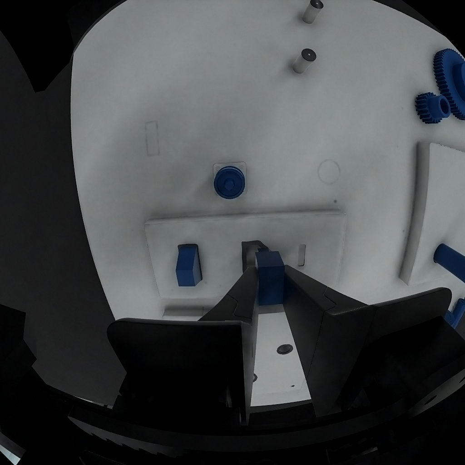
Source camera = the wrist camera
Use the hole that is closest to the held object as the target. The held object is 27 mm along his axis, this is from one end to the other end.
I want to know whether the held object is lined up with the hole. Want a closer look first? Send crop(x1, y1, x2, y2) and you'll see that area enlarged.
crop(220, 220, 320, 320)
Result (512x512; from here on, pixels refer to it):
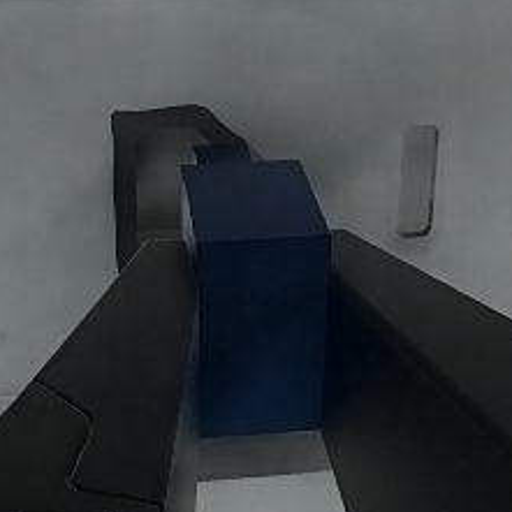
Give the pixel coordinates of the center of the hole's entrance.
[181, 204]
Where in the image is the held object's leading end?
[229, 212]
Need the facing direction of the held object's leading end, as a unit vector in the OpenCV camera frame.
[0.02, -0.32, 0.95]
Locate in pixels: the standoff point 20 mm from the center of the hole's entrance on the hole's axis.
[199, 296]
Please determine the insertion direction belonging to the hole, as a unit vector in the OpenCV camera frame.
[0.01, -0.33, 0.94]
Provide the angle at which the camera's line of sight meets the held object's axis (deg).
26.9
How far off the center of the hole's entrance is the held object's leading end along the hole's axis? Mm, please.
1.0 mm
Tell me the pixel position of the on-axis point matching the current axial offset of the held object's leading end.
[181, 208]
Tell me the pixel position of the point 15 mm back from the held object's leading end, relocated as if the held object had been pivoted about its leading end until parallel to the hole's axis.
[247, 280]
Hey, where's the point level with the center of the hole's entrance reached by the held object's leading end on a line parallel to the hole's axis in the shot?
[227, 208]
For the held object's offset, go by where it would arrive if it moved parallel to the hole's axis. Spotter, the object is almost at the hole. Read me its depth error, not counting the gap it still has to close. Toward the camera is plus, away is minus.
-1.9 mm
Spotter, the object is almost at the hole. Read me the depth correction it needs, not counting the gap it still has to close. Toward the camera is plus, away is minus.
+1.9 mm
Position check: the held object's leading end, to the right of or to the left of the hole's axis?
right
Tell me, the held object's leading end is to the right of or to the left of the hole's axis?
right
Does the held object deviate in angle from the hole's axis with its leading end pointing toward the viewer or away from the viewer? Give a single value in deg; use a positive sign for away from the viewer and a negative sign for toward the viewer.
1.0
